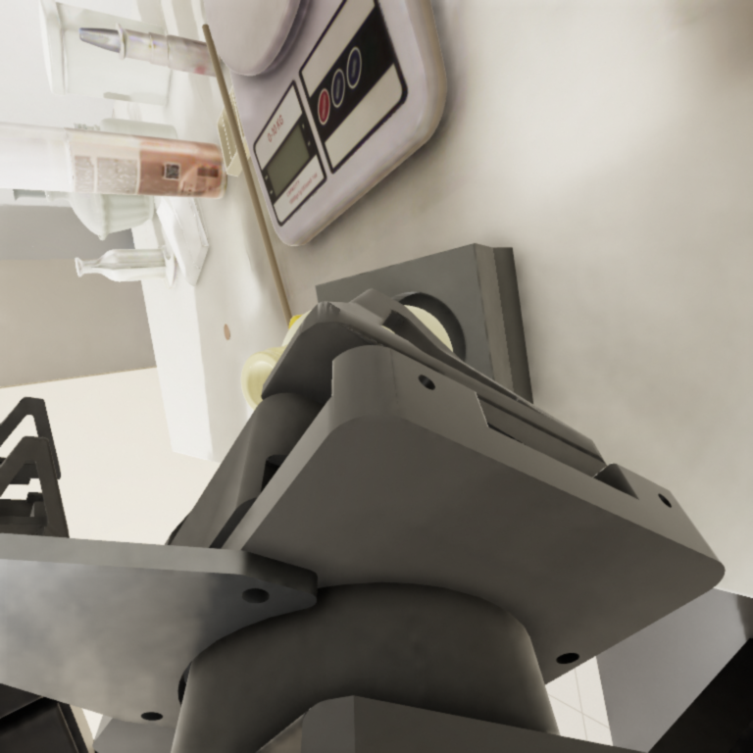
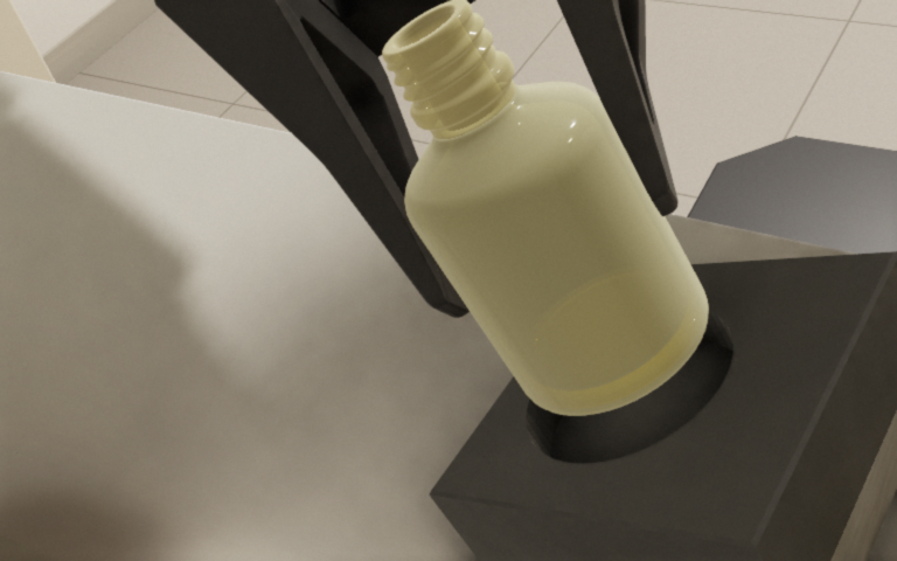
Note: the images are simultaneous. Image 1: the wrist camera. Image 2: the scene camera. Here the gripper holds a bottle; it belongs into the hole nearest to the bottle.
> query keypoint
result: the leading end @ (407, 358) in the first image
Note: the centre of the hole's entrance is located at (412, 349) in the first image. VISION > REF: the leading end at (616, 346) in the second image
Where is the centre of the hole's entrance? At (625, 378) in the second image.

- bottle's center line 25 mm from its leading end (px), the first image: (370, 365)
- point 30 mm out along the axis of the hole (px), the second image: (554, 262)
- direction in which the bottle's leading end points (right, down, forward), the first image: [0.55, -0.12, 0.82]
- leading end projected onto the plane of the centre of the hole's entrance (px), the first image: (415, 356)
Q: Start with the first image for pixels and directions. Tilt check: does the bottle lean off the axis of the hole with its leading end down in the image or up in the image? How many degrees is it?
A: 1.3° down
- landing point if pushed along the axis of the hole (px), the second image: (629, 368)
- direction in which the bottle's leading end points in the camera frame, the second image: [0.50, 0.74, 0.44]
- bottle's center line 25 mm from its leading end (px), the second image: (558, 249)
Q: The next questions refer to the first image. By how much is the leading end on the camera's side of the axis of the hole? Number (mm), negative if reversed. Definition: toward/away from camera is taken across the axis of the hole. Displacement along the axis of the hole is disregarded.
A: 0.5
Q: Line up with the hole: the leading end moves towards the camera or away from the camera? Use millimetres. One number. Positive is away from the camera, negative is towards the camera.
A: 0.5
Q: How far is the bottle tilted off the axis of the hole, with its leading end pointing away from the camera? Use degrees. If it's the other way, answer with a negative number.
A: -1.0
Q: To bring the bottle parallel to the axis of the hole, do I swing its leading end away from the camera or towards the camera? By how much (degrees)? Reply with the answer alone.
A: 1.0° away
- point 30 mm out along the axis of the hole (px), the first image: (370, 357)
